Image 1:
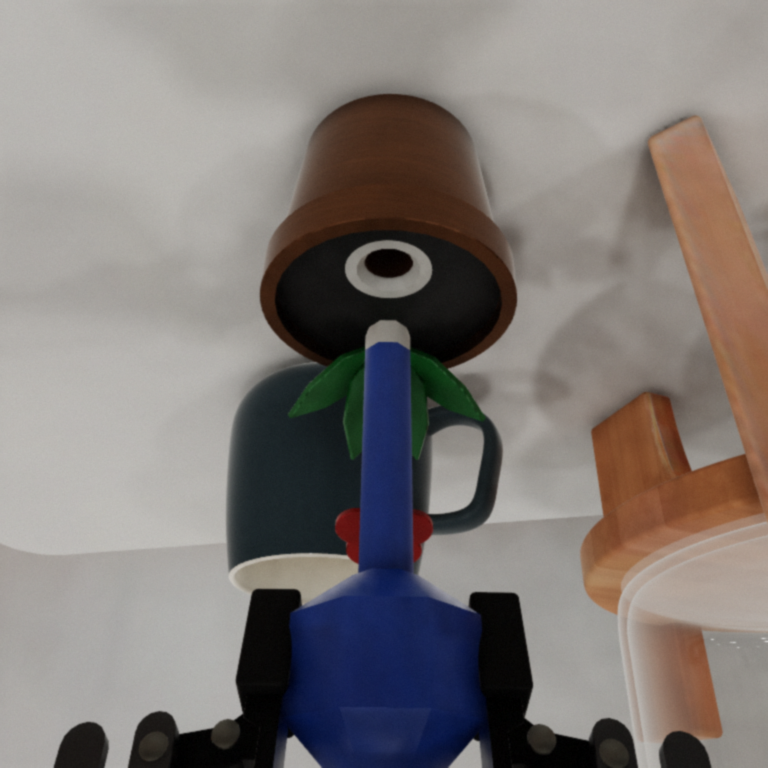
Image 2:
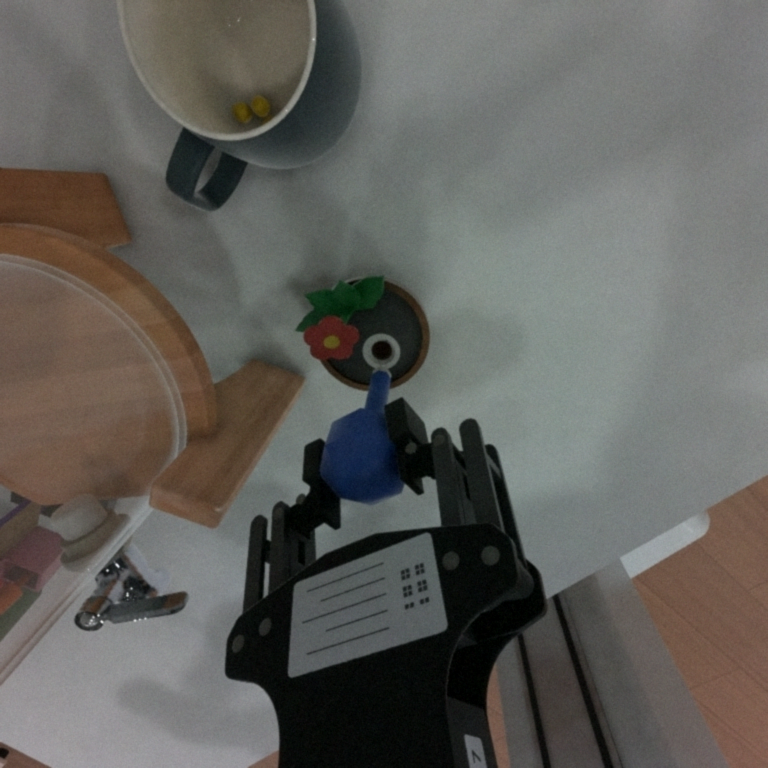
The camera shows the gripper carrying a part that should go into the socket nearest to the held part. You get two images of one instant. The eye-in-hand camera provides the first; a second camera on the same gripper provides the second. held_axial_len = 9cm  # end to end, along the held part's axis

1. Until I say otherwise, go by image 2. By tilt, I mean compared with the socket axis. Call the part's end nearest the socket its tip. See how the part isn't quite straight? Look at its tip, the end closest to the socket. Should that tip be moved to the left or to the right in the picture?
Right
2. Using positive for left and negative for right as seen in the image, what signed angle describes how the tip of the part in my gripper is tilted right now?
2°
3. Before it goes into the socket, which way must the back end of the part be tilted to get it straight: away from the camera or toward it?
The back end must be tilted 2° toward the camera.
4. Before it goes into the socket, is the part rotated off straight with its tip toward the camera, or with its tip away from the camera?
It's rotated with its tip toward the camera.
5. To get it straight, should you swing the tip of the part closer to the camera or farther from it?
farther
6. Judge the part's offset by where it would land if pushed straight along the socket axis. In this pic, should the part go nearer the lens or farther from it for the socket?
Nearer
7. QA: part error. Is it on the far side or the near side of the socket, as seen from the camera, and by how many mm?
Far side, 3.6 mm
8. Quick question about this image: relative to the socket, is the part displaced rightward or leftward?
It's displaced rightward.
